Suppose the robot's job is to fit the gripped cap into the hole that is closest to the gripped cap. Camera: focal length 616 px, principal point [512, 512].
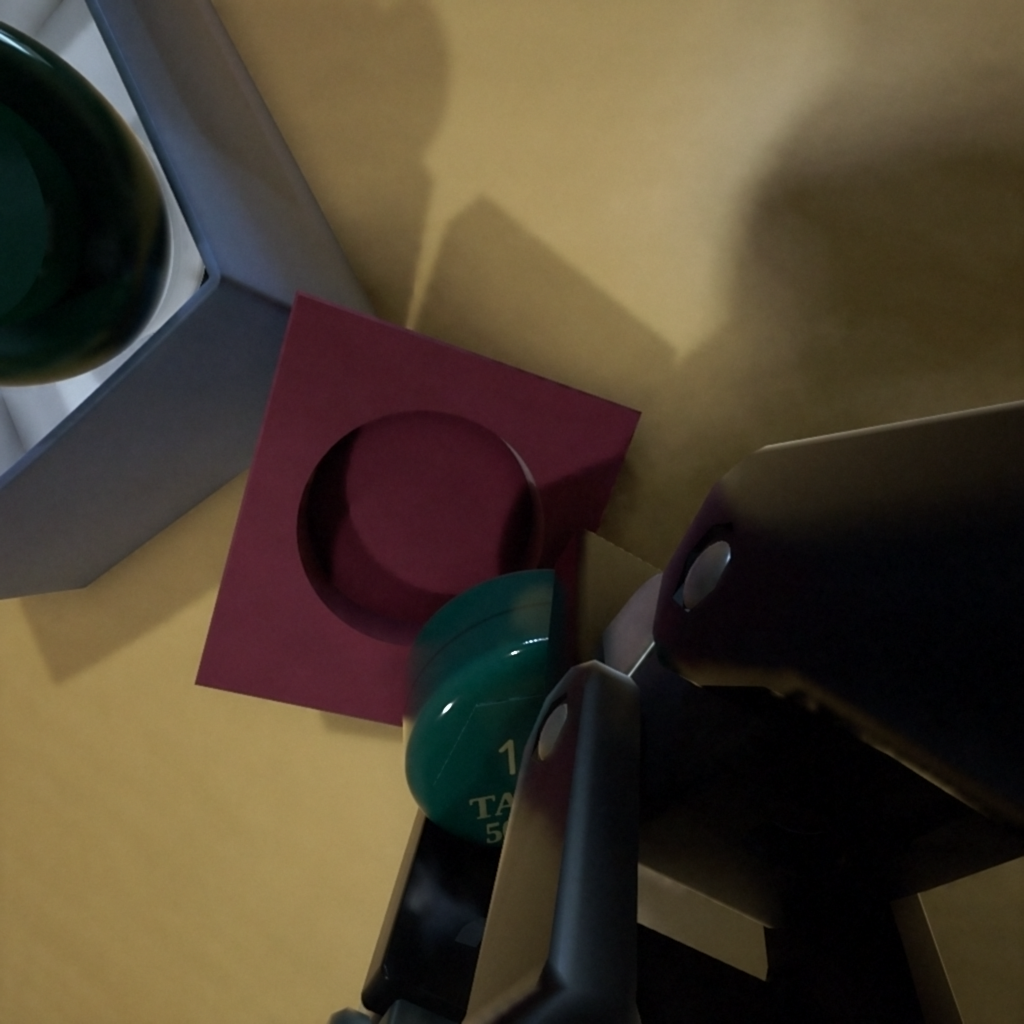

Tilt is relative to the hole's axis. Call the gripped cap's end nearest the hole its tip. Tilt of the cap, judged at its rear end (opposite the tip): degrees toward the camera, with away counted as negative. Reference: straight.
-13.9°
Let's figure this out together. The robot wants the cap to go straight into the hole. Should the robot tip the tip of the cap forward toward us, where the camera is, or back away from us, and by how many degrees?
Back away from us, 13.9 degrees.
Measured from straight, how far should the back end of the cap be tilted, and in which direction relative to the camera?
13.9°, toward the camera
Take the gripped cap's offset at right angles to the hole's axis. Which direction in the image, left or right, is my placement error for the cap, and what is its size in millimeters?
Right, 10.5 mm
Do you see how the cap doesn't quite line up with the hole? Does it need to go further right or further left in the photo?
It needs to go further left.
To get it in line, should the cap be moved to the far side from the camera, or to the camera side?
To the camera side, 22.2 mm.
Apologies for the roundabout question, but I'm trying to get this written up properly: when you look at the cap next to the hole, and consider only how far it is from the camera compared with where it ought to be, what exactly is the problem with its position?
It's too far from the camera
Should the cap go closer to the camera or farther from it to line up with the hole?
Closer
